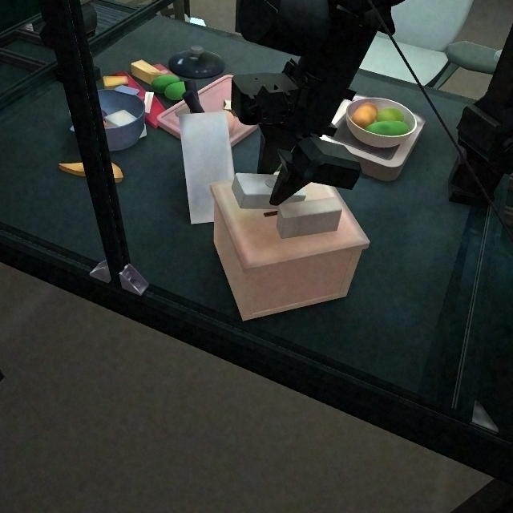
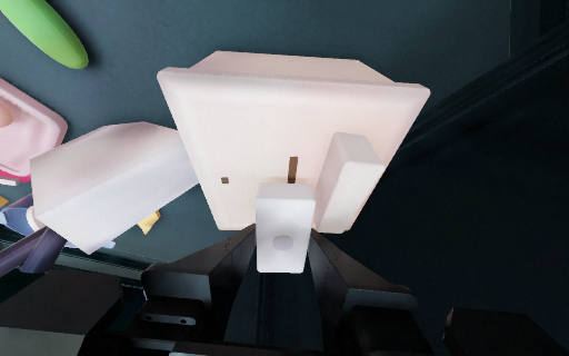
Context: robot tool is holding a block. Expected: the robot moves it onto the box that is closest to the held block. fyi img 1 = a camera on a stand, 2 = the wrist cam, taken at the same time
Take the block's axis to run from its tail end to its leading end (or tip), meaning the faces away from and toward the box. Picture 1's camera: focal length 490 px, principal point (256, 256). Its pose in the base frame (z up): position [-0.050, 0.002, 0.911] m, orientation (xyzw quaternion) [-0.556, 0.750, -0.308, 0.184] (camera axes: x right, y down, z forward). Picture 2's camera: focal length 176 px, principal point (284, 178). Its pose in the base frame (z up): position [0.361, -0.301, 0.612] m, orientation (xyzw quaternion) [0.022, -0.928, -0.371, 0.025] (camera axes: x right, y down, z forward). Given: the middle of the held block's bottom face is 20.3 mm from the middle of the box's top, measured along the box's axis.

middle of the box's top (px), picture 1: (286, 210)
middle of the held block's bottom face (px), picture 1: (265, 198)
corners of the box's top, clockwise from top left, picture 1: (208, 181), (320, 164), (372, 242), (244, 269)
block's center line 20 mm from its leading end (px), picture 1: (270, 185)
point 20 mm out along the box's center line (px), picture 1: (288, 198)
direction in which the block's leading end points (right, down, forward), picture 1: [-0.28, 0.70, 0.65]
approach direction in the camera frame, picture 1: [-0.07, 0.67, 0.74]
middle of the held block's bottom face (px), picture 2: (282, 221)
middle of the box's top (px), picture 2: (289, 182)
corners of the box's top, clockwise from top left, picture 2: (153, 70), (436, 86), (349, 231), (216, 230)
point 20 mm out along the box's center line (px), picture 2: (291, 201)
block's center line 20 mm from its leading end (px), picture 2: (282, 240)
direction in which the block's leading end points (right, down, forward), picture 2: [-0.03, -0.50, 0.86]
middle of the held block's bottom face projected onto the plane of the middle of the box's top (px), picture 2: (281, 202)
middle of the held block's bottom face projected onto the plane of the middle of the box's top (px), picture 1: (264, 211)
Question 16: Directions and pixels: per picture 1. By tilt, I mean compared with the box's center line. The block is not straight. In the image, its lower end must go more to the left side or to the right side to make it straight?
right
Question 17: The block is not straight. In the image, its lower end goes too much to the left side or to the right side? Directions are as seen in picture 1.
left
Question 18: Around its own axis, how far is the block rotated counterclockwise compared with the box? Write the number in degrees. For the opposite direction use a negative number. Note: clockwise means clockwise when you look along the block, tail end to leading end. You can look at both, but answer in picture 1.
0
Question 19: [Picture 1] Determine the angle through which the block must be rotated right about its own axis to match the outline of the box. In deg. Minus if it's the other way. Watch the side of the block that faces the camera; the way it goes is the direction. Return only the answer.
0
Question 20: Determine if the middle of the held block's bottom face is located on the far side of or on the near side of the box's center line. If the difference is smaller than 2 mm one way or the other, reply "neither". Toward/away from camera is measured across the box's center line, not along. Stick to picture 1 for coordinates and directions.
near side
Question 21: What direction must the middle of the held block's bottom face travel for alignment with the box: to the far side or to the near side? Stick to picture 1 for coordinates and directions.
far side
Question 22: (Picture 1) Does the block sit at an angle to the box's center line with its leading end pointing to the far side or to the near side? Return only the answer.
near side
